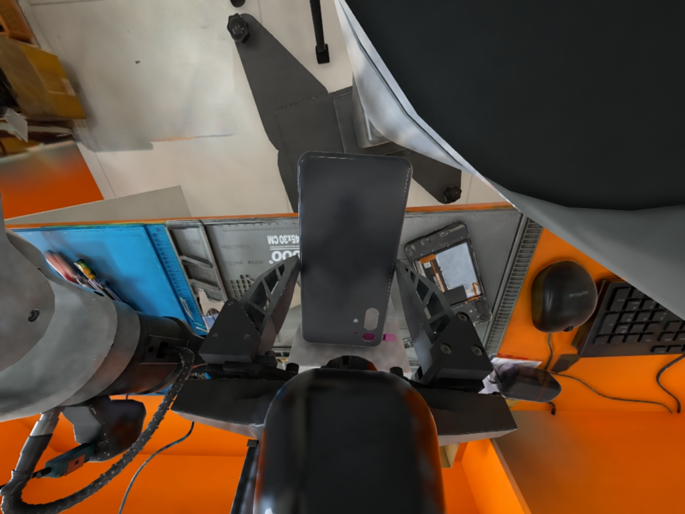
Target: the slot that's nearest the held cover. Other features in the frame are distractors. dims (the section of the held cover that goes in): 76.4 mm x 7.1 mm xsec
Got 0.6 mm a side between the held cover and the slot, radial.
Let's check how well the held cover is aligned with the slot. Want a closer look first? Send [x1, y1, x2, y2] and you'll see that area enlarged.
[190, 140, 490, 440]
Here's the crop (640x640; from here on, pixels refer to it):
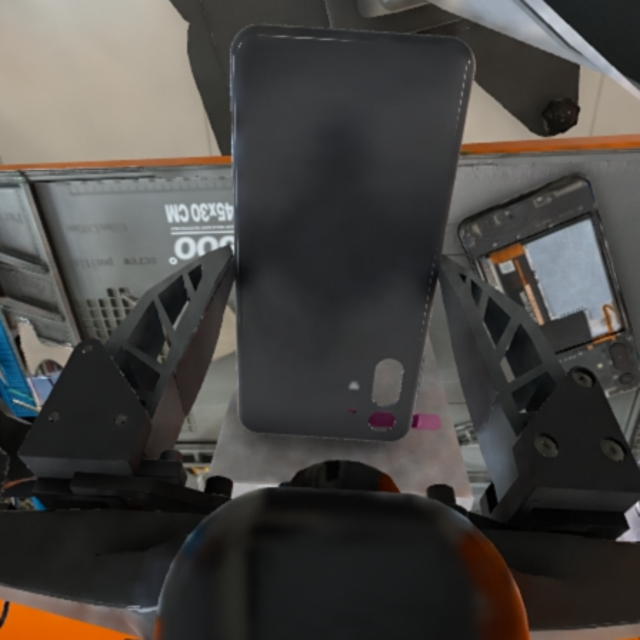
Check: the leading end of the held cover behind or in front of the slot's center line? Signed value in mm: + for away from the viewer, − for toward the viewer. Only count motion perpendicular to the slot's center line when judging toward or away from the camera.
-14
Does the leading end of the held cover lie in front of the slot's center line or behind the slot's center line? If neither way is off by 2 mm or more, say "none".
In front
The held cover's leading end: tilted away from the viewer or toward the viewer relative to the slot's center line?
Toward
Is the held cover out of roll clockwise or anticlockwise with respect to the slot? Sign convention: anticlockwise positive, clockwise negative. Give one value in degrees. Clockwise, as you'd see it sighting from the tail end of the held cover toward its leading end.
0
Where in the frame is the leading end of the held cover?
[323, 434]
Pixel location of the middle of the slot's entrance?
[340, 416]
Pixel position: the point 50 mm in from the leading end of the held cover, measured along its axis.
[330, 342]
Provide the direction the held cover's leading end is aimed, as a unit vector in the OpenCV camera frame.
[-0.06, 0.91, 0.41]
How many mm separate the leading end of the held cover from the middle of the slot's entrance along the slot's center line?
2 mm
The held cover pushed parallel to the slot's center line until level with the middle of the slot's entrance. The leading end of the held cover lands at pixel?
[323, 438]
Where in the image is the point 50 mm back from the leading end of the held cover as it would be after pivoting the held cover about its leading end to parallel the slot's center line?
[329, 344]
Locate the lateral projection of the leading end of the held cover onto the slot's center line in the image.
[340, 412]
